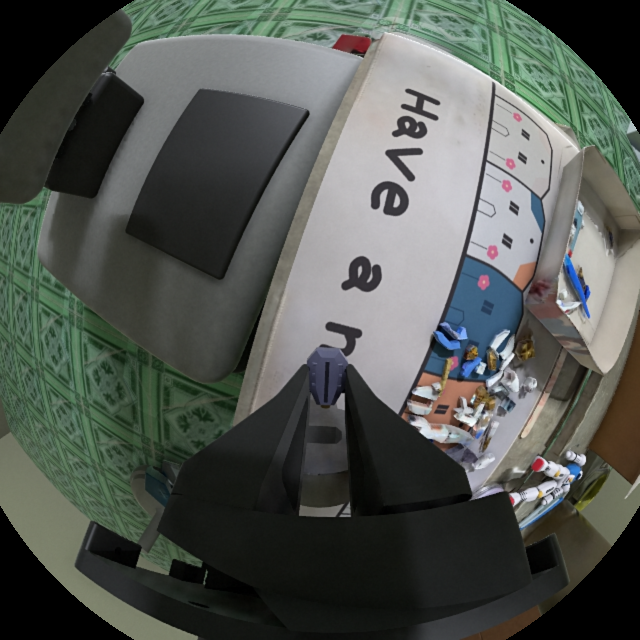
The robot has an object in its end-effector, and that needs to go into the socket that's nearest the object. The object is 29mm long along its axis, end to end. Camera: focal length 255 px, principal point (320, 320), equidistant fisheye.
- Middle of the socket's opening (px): (320, 434)
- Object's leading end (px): (325, 405)
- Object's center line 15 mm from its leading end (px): (326, 377)
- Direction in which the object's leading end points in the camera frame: [-0.03, 0.97, 0.22]
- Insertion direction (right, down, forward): [-0.03, 0.98, 0.19]
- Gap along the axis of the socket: 19.0 mm
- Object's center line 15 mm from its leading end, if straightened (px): (326, 377)
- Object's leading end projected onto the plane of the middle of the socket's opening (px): (323, 437)
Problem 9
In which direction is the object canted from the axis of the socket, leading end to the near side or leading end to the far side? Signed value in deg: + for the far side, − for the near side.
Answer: 2
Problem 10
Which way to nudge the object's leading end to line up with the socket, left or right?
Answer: Left
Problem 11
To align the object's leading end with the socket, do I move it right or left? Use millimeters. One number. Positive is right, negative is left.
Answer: -1.9
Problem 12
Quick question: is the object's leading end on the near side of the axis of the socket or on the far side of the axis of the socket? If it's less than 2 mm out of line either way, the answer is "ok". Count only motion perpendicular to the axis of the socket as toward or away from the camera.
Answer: Near side
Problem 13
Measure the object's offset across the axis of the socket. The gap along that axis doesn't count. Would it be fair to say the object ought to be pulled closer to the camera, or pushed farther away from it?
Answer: pushed
